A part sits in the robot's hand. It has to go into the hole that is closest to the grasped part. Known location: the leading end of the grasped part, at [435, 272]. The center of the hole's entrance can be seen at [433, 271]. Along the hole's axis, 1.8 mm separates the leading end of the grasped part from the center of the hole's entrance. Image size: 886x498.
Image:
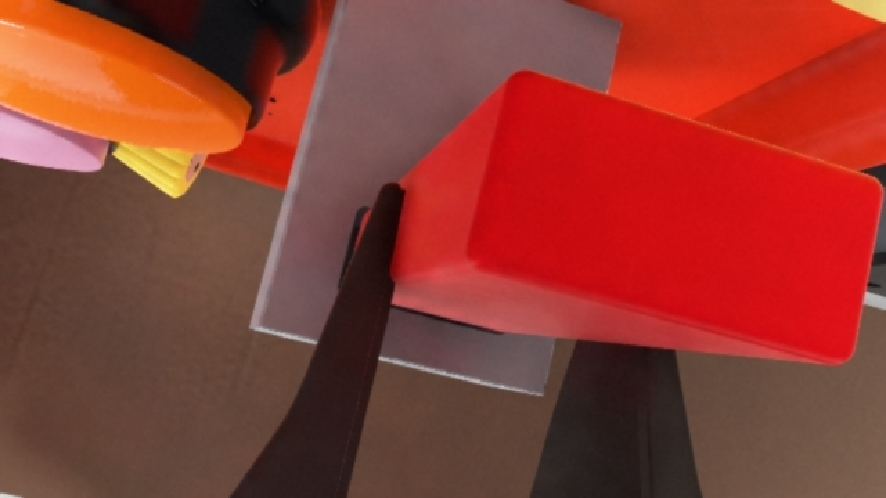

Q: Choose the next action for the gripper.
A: Swing the part's tail end 4° to the far side, pivoting on its leading end. Then slide it straight in.

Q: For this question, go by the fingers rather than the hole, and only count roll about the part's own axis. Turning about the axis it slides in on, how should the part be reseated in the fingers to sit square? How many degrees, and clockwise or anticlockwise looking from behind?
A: 2 degrees anticlockwise

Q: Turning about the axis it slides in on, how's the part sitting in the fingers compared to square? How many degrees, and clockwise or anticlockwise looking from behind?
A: 2 degrees clockwise

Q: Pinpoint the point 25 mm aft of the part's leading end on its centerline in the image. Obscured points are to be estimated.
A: [469, 265]

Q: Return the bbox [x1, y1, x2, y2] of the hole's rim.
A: [335, 203, 524, 337]

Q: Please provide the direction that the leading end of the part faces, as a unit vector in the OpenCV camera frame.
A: [-0.20, 0.07, 0.98]

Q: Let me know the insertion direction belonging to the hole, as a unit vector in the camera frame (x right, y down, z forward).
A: [-0.26, 0.09, 0.96]

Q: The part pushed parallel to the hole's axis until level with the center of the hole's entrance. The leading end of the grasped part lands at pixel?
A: [433, 273]

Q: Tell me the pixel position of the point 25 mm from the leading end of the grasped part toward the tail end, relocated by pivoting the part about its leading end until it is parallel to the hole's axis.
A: [481, 260]
